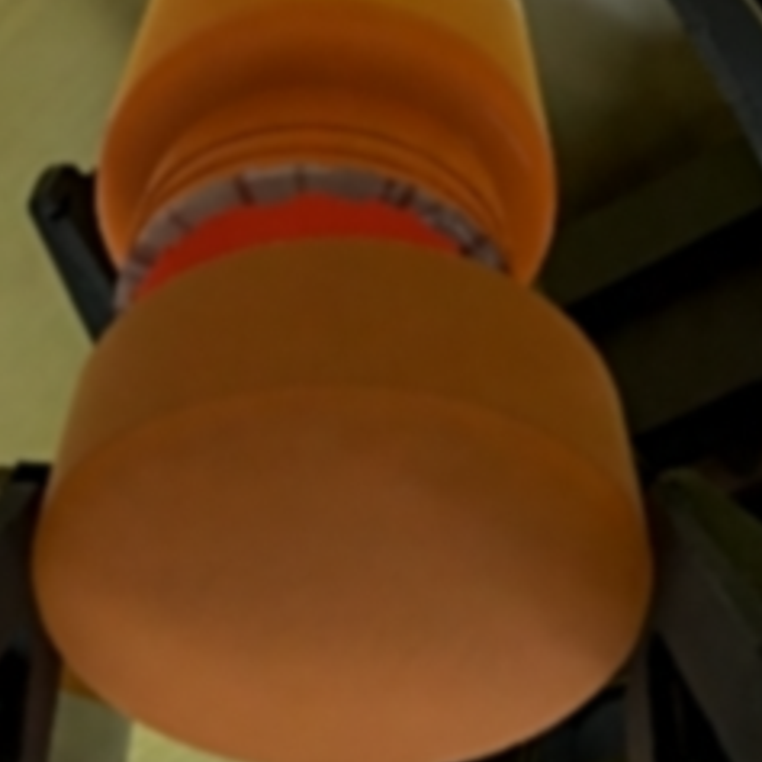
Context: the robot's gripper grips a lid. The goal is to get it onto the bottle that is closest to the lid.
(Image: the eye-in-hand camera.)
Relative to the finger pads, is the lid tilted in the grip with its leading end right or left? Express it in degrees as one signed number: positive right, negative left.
0

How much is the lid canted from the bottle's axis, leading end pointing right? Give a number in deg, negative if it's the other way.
0

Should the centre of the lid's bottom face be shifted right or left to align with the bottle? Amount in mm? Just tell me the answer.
Left, 3.1 mm

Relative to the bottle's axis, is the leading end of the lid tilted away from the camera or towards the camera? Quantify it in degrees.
Away, 5 degrees
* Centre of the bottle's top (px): (317, 334)
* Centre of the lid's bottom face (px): (344, 465)
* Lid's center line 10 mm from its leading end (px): (342, 548)
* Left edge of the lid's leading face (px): (70, 448)
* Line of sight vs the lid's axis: 45 degrees
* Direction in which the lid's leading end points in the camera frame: [0.02, -0.49, 0.87]
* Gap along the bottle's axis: 15.3 mm
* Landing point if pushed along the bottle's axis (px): (349, 347)
